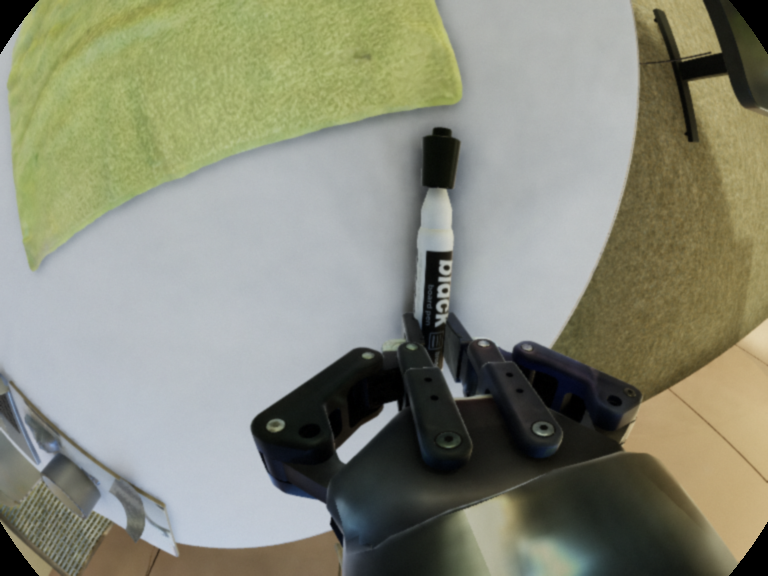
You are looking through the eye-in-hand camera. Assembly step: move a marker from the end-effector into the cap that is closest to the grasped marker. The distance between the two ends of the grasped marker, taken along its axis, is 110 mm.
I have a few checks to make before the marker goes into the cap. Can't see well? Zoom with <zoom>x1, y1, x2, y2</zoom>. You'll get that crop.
<zoom>350, 150, 490, 290</zoom>
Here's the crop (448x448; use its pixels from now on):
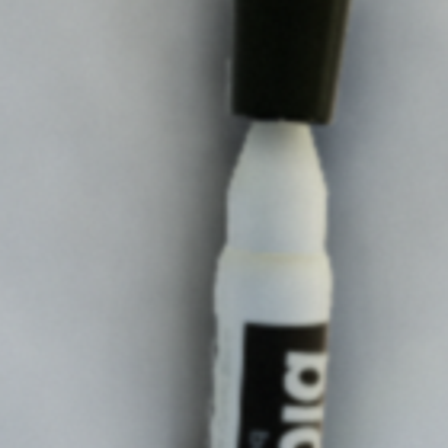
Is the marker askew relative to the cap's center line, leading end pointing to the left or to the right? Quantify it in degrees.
3° left
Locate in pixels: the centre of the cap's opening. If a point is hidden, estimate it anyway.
(280, 117)
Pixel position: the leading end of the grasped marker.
(280, 122)
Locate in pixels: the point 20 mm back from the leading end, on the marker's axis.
(274, 257)
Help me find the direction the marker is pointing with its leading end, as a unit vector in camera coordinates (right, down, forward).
[0.02, -0.95, -0.30]
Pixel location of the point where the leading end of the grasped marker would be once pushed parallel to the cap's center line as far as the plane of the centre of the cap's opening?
(280, 117)
